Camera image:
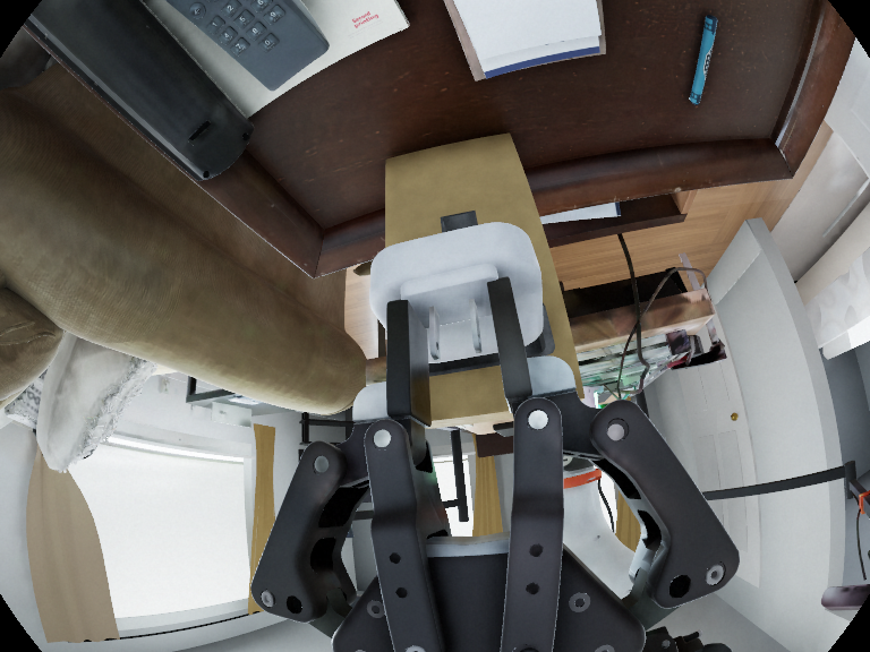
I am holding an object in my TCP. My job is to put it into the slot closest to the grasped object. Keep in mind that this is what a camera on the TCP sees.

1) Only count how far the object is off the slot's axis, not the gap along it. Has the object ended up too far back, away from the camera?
No

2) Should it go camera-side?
No.

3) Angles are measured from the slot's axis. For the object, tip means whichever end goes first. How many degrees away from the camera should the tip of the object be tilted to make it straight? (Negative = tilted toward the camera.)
6.8°

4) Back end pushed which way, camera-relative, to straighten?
Toward the camera.

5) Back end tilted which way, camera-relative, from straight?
Away from the camera.
